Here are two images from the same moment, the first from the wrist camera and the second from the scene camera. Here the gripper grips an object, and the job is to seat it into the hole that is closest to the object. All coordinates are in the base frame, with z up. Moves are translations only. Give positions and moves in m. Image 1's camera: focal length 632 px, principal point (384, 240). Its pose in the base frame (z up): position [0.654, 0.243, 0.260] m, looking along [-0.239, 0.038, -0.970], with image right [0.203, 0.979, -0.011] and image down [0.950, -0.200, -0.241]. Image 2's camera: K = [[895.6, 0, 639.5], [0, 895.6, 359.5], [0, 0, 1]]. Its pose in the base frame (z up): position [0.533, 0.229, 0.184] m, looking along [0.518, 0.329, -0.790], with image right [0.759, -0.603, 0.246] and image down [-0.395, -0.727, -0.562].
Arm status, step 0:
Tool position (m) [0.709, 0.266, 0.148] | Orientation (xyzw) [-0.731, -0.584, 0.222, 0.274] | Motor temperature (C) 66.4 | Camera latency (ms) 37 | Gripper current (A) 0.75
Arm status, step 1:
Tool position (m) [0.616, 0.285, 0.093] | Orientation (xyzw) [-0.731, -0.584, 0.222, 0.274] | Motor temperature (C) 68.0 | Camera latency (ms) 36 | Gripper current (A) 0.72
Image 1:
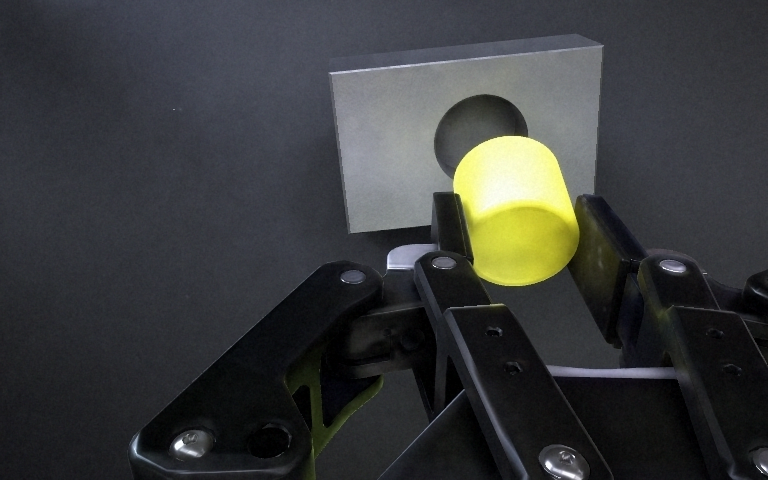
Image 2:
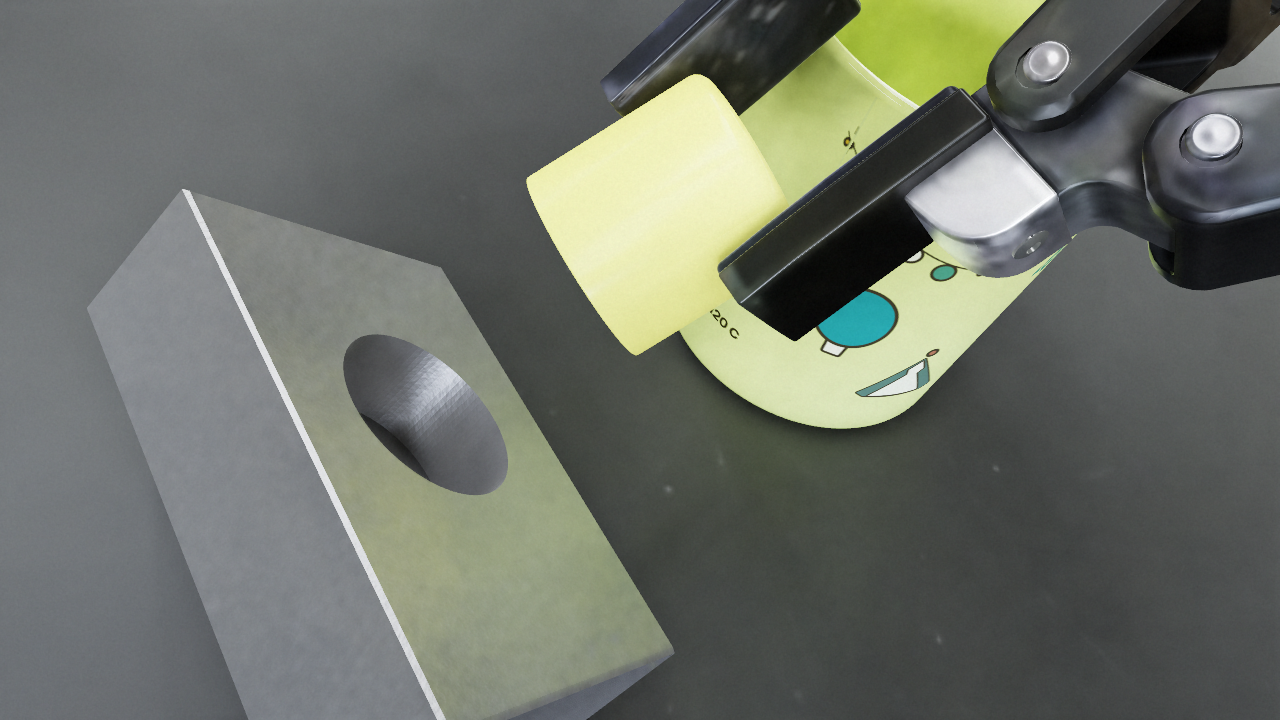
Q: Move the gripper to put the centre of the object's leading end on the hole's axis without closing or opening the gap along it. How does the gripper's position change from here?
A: [-0.001, 0.000, 0.001]
